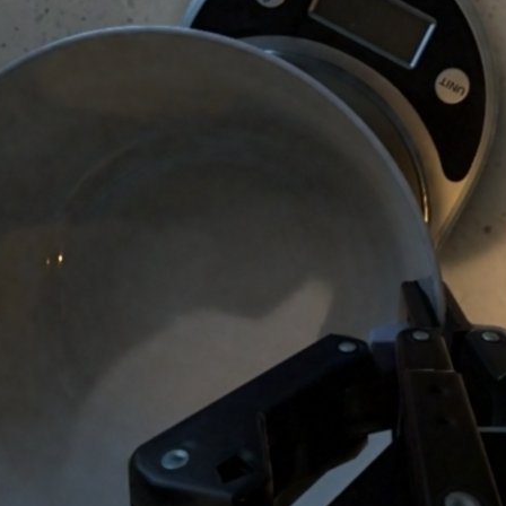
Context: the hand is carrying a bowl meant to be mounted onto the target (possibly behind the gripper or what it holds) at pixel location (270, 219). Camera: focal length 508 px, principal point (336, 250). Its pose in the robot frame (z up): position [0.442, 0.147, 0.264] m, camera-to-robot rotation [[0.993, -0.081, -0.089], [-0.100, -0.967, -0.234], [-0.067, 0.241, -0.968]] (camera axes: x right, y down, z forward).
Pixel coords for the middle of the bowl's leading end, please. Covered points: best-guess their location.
(219, 294)

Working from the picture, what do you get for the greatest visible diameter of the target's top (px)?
320 px

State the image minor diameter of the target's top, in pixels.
306 px

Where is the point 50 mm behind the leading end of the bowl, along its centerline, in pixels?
(171, 317)

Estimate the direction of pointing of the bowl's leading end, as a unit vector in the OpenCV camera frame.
[0.09, -0.07, 0.99]

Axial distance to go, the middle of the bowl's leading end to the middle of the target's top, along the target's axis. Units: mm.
17.7 mm

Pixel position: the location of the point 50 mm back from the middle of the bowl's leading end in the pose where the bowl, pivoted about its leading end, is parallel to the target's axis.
(176, 343)

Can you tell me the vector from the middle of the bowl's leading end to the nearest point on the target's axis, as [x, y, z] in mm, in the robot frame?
[22.5, 27.9, 0.0]

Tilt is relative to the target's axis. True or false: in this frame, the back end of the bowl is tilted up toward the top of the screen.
True

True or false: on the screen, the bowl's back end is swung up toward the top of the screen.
True

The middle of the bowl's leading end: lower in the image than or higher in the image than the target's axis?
lower

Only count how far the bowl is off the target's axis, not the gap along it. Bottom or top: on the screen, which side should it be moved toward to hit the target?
top

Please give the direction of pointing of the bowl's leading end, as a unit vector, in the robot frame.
[0.01, -0.18, -0.98]

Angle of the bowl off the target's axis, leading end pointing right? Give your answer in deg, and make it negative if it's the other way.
1

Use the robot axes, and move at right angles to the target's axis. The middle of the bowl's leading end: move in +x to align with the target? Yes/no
yes

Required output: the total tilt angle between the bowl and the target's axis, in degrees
10 deg
